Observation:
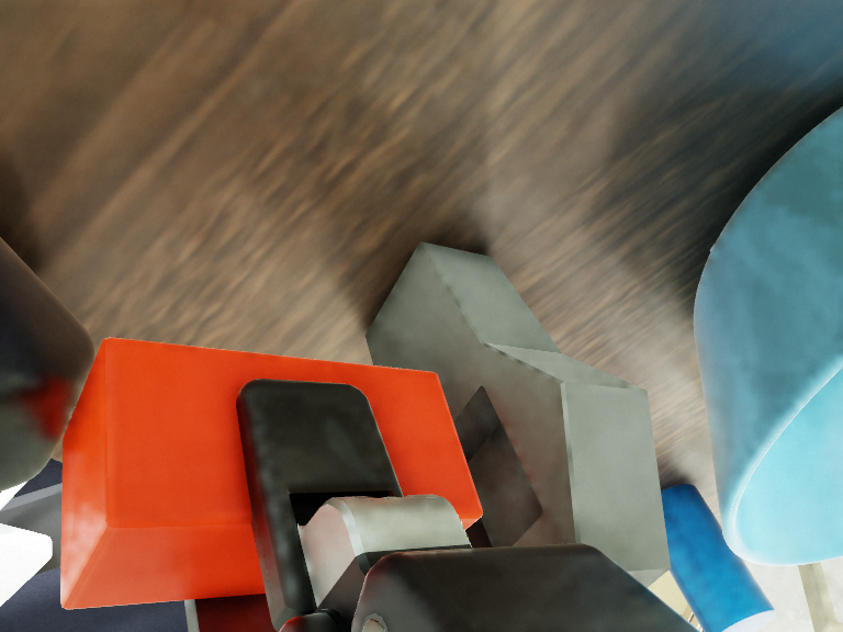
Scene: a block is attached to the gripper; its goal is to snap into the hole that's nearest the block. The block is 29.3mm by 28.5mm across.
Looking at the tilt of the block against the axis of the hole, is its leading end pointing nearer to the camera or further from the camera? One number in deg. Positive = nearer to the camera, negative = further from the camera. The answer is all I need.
-1.4
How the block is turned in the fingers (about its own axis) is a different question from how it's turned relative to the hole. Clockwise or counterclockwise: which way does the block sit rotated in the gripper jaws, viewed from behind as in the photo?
Clockwise
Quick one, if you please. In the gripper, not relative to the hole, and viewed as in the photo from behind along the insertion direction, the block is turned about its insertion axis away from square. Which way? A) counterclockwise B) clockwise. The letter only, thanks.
B
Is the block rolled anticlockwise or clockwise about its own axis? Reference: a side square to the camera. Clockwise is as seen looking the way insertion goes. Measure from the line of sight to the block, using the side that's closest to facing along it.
anticlockwise
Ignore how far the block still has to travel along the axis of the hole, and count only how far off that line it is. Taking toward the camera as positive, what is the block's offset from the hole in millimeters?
2.9 mm
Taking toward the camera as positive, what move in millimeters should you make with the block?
-2.9 mm
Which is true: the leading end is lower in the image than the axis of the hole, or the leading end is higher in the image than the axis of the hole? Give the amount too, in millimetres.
2.1 mm higher
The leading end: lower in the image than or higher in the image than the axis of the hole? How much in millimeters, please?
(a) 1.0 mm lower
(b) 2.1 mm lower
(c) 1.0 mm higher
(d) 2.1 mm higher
d
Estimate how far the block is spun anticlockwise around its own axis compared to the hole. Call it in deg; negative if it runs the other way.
-7.2
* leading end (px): (420, 477)
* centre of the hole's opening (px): (473, 488)
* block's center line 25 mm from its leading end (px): (298, 475)
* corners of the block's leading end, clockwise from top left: (438, 369), (487, 515), (403, 584), (368, 447)
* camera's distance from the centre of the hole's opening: 15.4 cm
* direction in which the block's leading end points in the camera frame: [0.83, 0.13, 0.55]
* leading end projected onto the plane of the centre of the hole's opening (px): (482, 478)
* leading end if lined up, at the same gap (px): (412, 488)
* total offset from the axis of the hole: 3.6 mm
